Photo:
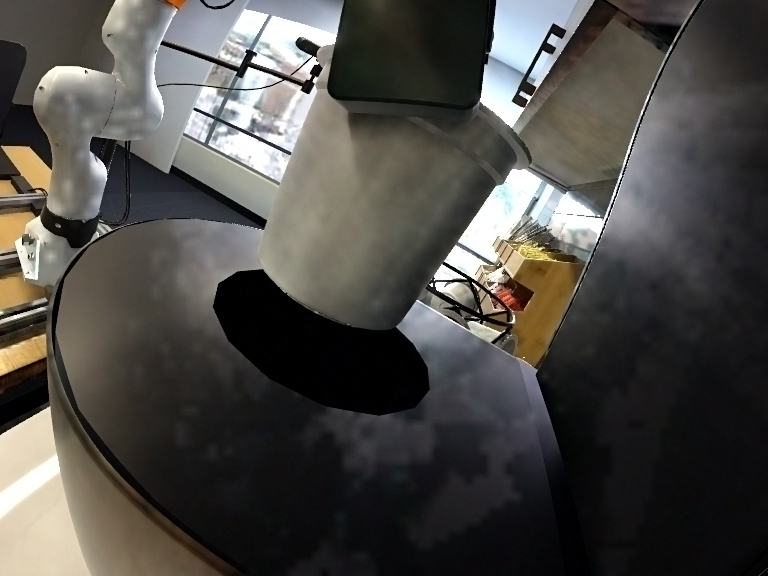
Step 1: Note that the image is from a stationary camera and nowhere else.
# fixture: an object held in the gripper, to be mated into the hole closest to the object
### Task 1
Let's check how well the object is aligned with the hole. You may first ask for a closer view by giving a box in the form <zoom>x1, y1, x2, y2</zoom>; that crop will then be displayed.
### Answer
<zoom>60, 30, 500, 470</zoom>
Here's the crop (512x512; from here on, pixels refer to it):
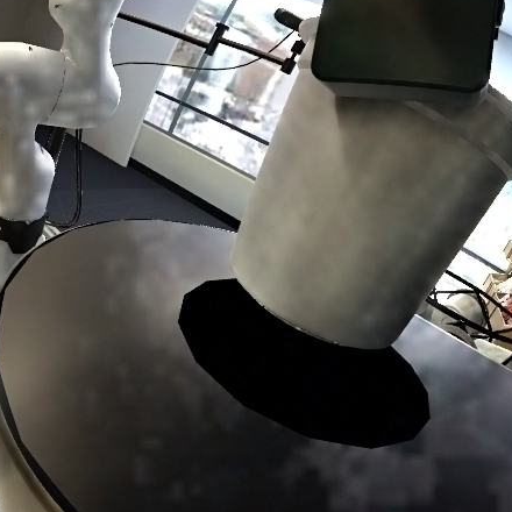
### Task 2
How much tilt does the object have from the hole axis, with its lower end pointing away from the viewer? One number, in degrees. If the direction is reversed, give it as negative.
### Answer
-1
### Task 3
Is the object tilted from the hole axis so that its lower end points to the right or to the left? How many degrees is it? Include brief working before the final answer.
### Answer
Lower end at (311, 300)
30 mm back along its center line: (384, 161)
If it were straight, that would be at (383, 161)
The difference has a component of 1.0 px to the right
At about 5.53 px/mm, that's 1.0 / 5.53 = 0.2 mm
Its tail end leans asin(0.2 / 30) = 0° that way
Answer: 0°
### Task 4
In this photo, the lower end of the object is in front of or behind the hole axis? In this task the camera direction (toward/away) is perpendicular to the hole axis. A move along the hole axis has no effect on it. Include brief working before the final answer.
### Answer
Lower end at (311, 300), hole at (310, 348)
Gap along the axis ≈ 9.8 mm
Pushed straight in, it lands at (291, 341)
Its miss has a component of 1.8 px toward the viewer
Scale that way ≈ 2.19 px/mm
Offset = 1.8 / 2.19 = 0.8 mm
Answer: in front
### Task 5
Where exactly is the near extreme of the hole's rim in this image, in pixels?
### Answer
(276, 426)
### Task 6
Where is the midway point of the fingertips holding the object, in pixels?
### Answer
(417, 142)
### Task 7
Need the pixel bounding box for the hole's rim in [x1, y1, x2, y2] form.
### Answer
[180, 278, 428, 448]
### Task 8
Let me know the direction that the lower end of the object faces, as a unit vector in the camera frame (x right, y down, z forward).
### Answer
[-0.47, 0.84, 0.26]
